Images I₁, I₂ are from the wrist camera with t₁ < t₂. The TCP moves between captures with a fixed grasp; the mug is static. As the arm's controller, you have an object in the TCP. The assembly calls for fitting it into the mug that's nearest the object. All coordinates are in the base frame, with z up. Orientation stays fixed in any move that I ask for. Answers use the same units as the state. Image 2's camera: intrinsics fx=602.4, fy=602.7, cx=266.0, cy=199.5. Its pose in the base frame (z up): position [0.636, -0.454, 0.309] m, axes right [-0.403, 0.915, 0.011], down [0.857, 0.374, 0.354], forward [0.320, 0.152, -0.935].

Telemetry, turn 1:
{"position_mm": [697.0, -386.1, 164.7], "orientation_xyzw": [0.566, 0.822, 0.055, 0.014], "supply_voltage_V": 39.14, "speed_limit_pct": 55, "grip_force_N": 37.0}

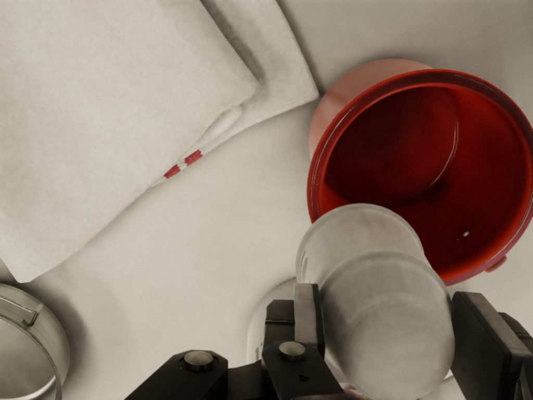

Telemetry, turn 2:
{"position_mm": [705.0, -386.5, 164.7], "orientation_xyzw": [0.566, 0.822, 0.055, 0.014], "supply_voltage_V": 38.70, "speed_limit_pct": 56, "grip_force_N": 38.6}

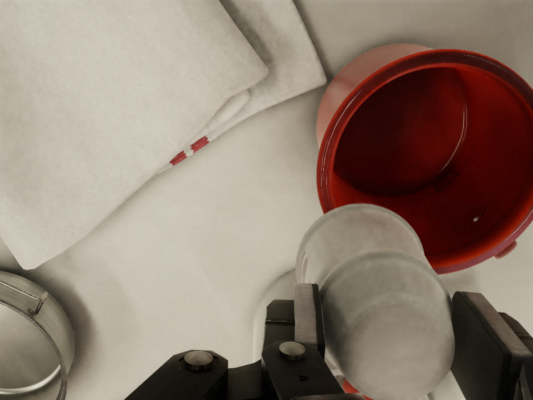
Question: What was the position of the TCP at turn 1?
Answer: [697.0, -386.1, 164.7]
